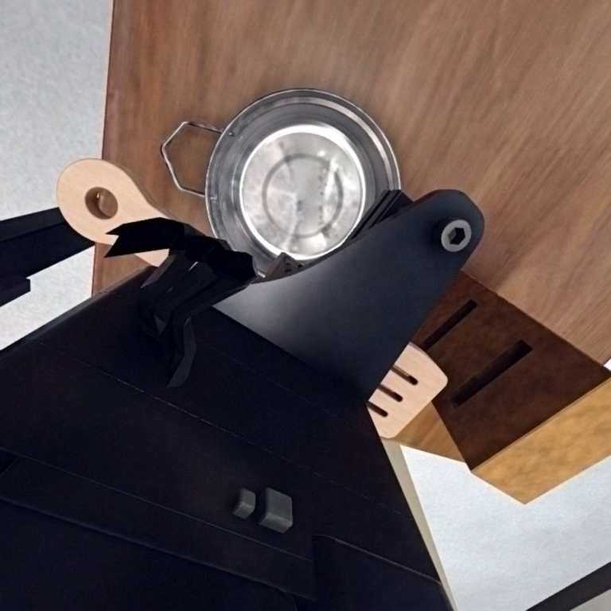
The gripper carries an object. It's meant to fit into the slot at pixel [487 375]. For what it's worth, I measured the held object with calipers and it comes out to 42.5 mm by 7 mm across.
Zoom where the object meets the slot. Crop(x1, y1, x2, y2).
crop(281, 281, 611, 611)
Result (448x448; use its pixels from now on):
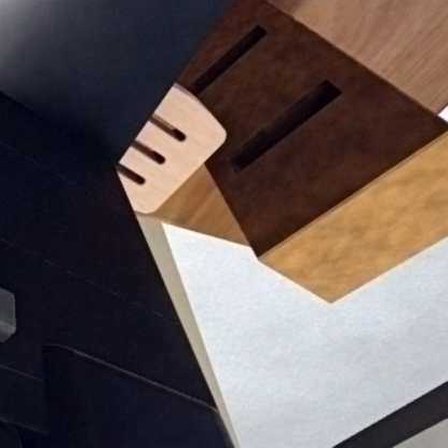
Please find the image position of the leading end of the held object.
(184, 171)
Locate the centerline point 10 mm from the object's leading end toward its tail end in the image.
(163, 157)
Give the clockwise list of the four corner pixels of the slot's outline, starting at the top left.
(226, 158), (325, 78), (342, 92), (236, 174)
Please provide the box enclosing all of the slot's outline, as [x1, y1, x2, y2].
[226, 78, 342, 174]
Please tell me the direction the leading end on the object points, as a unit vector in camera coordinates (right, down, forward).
[0.79, 0.55, 0.27]
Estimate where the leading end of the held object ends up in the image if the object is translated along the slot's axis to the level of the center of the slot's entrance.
(232, 202)
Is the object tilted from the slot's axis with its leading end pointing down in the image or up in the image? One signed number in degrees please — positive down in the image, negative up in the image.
0
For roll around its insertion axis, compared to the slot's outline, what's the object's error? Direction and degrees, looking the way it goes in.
Counterclockwise 7°
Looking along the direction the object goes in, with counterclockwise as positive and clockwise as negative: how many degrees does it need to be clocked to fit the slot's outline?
-7°
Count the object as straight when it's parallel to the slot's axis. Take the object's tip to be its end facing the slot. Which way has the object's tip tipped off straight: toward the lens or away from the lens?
Toward the lens, by 2°.
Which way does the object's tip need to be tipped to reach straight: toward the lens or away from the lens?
Away from the lens, by 2°.
